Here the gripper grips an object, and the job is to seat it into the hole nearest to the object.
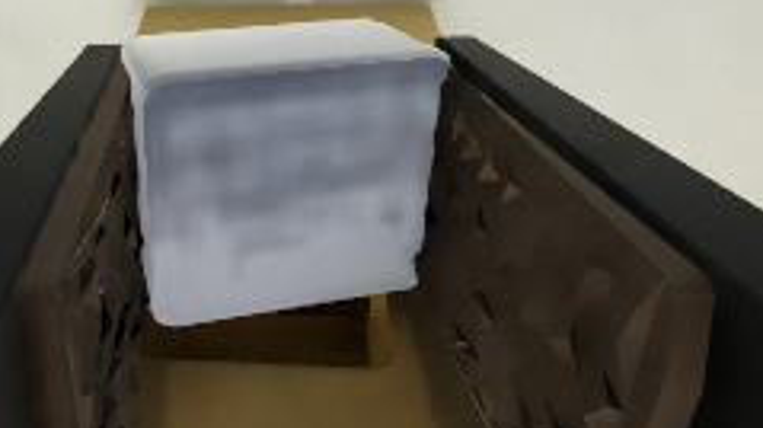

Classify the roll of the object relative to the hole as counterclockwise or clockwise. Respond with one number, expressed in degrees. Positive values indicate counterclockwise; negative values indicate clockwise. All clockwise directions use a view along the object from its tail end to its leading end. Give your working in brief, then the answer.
Across its leading end, its midline runs from (144, 289) to (392, 251)
Matched to the hole, that would run from (144, 265) to (406, 274)
So it's rolled about 19° counterclockwise
Final answer: 19

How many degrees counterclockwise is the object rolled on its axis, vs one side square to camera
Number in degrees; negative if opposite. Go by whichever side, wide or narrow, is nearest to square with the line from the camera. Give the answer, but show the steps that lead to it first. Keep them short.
Across its leading end, its midline runs from (144, 289) to (392, 251)
Square to the camera, that would run from (145, 264) to (406, 274)
So it's rolled about 19° counterclockwise
Final answer: 19

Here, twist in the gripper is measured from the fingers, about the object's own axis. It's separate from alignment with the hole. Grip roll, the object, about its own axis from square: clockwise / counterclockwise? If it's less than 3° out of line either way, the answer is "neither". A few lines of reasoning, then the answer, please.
Across its leading end, its midline runs from (144, 289) to (392, 251)
Square in the fingers, that would run from (143, 271) to (404, 268)
So it's rolled about 14° counterclockwise
Final answer: counterclockwise

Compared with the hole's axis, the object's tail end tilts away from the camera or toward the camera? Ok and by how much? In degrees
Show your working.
If it were straight, the object would be seen about 41° from end-on
It's seen about 57° from end-on
Its tail end leans 57 - 41 = 16° away from the camera, so its leading end points toward the camera
Final answer: away, 16°

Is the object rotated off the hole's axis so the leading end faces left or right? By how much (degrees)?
0°
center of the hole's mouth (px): (245, 293)
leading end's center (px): (273, 269)
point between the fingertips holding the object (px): (277, 152)
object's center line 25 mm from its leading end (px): (277, 65)
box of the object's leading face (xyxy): [134, 218, 429, 336]
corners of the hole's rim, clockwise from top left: (123, 232), (377, 239), (397, 370), (93, 356)
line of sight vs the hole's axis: 39°
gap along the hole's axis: 4.6 mm
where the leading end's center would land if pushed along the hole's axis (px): (272, 294)
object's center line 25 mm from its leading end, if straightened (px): (276, 94)
